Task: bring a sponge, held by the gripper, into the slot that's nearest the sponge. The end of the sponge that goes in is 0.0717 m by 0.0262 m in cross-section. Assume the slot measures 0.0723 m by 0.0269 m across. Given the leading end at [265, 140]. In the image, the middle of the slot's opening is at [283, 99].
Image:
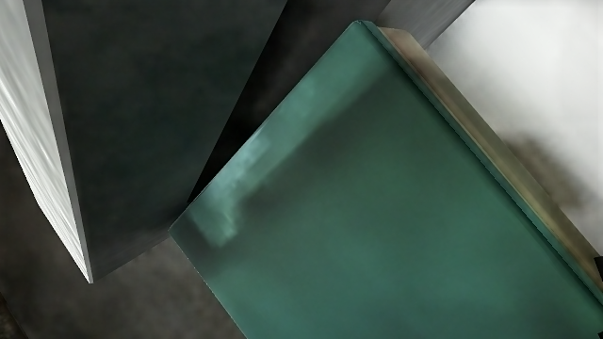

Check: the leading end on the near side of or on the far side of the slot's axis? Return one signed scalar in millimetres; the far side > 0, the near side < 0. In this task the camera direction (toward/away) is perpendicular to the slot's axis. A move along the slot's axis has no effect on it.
14.6
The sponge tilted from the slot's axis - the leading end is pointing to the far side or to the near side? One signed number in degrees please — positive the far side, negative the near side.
-1.9
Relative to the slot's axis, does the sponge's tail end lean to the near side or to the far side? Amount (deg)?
far side, 1.9 degrees
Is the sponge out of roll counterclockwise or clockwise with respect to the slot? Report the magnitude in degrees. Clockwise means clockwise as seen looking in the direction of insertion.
clockwise, 14.5 degrees
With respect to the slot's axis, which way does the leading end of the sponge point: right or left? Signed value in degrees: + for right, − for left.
-0.9
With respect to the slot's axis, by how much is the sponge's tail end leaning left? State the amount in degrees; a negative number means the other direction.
-0.9
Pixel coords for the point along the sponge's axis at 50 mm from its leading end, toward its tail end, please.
[403, 315]
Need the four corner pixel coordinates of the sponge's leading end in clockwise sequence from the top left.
[351, 12], [400, 20], [229, 194], [164, 231]
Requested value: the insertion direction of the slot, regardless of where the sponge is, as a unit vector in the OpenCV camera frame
[-0.60, -0.79, 0.10]
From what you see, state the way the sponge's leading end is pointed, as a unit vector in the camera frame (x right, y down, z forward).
[-0.62, -0.78, 0.07]
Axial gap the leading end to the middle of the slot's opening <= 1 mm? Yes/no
yes
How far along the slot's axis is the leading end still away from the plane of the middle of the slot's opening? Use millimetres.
0.6 mm
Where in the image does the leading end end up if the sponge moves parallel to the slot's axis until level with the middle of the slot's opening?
[264, 138]
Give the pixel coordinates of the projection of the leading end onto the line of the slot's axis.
[285, 102]
